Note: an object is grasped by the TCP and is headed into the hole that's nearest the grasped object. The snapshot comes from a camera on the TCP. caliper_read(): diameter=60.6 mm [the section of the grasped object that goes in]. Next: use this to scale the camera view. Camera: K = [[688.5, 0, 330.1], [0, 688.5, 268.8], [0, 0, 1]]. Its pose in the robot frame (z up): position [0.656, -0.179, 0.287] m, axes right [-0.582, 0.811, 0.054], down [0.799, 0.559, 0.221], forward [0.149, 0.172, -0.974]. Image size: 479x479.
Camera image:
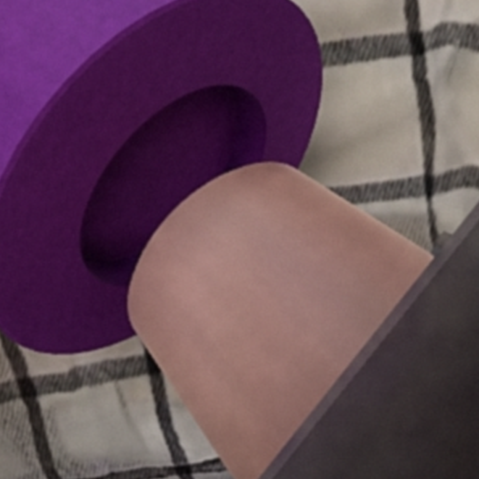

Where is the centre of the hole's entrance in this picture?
(182, 191)

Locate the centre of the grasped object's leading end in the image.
(223, 254)

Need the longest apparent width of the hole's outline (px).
242 px

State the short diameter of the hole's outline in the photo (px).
129 px

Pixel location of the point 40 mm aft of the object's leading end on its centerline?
(326, 353)

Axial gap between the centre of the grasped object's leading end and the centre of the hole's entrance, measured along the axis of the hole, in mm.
19 mm

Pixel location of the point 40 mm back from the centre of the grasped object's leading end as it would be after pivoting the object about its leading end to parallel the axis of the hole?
(337, 351)

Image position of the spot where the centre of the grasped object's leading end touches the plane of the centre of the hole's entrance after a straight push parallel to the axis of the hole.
(175, 214)

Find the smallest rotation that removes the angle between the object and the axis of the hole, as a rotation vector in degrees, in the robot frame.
[-8, 0, 1]

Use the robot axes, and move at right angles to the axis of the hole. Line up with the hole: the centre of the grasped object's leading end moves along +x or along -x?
-x

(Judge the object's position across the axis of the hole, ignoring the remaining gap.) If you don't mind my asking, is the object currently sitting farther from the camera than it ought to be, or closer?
farther

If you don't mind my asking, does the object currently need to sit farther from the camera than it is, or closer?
closer

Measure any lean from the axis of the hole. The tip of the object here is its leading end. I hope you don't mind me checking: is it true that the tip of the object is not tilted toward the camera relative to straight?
Yes

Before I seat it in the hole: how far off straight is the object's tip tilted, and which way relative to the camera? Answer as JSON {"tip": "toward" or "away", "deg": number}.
{"tip": "away", "deg": 7.9}

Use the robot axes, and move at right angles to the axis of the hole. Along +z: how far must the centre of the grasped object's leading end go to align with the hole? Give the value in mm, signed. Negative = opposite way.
3

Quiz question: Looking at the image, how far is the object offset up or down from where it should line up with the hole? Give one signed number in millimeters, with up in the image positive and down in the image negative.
-6 mm

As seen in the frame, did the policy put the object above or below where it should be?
Below

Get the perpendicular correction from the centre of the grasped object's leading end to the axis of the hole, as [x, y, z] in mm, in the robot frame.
[-6.7, -1.6, 3.1]

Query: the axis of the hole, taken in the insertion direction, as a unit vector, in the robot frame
[0.00, -0.88, -0.47]
